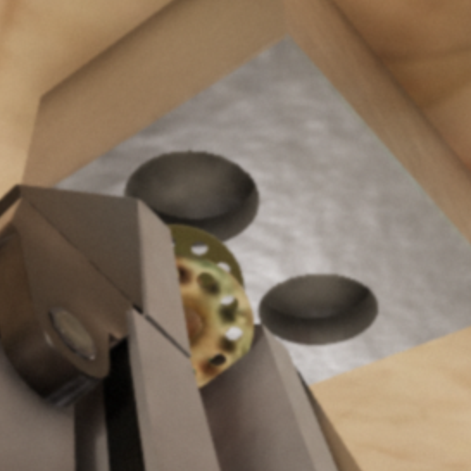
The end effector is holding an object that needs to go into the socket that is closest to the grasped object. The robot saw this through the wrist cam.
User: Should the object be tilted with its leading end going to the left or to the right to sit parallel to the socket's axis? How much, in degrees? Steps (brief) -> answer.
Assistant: Leading end at (175, 288)
10 mm back along its center line: (175, 320)
If it were straight, that would be at (173, 344)
The difference has a component of 1.5 px to the right
At about 7.22 px/mm, that's 1.5 / 7.22 = 0.2 mm
Its rear end leans asin(0.2 / 10) = 1° that way, so its leading end points to the left
Final answer: 1° right
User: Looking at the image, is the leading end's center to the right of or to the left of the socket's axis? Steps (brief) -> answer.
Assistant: Leading end at (175, 288), socket at (191, 201)
Gap along the axis ≈ 18.1 mm
Pushed straight in, it lands at (178, 200)
Its miss has a component of 12.4 px to the left
Scale that way ≈ 6.11 px/mm
Offset = 12.4 / 6.11 = 2.0 mm
Final answer: left
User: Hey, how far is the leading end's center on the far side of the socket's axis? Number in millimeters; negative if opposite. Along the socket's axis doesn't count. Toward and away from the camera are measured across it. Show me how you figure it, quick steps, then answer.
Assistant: Leading end at (175, 288), socket at (191, 201)
Gap along the axis ≈ 18.1 mm
Pushed straight in, it lands at (178, 200)
Its miss has a component of 0.5 px nearer to the camera
Scale that way ≈ 4.25 px/mm
Offset = 0.5 / 4.25 = 0.1 mm
Final answer: -0.1
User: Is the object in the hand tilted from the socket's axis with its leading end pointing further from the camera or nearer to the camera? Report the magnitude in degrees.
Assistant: 25° further
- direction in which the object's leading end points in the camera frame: [0.05, -0.36, 0.93]
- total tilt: 25°
